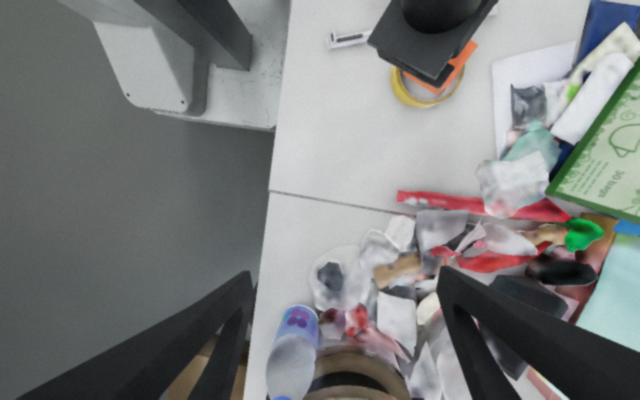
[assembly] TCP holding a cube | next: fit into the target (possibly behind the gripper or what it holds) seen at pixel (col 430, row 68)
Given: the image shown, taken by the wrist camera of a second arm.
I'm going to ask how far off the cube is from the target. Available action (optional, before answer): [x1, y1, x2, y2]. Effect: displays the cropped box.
[340, 0, 490, 150]
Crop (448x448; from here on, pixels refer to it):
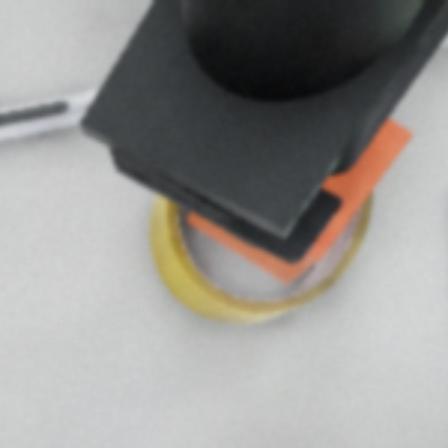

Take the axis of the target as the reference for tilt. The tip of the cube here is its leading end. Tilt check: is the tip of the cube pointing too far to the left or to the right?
right

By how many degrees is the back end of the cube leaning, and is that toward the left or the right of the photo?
8°, toward the left.

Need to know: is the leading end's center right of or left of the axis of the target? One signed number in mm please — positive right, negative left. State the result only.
-1.3

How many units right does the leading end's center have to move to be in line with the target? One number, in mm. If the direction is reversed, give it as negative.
1.3

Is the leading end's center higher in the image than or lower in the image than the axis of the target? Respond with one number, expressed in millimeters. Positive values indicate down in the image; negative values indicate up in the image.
0.9

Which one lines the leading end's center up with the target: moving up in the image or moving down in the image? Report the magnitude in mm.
Up, 0.9 mm

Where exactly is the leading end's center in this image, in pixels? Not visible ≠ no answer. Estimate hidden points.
(273, 201)

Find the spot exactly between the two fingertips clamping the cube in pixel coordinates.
(284, 172)

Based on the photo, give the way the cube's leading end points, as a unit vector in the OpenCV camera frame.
[0.18, -0.18, 0.97]

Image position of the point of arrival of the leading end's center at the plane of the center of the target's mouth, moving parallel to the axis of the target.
(267, 206)
